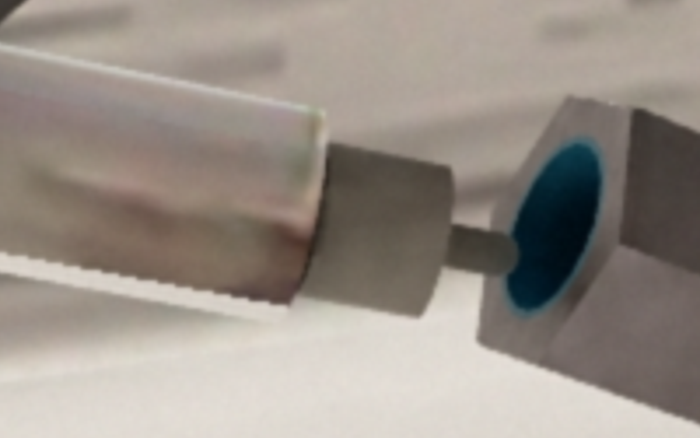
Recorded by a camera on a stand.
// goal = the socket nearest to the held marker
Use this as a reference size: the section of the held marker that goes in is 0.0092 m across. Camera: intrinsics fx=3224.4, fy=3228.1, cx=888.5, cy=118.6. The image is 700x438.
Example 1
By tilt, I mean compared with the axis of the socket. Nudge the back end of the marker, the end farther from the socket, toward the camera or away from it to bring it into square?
Toward the camera
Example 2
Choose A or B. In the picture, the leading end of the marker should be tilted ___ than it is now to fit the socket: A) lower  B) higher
A
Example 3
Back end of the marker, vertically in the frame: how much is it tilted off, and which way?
9°, down
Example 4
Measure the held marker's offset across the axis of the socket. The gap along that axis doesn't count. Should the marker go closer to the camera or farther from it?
Closer
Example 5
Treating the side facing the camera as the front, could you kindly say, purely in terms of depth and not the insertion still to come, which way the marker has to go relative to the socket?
Toward the front
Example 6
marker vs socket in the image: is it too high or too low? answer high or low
low
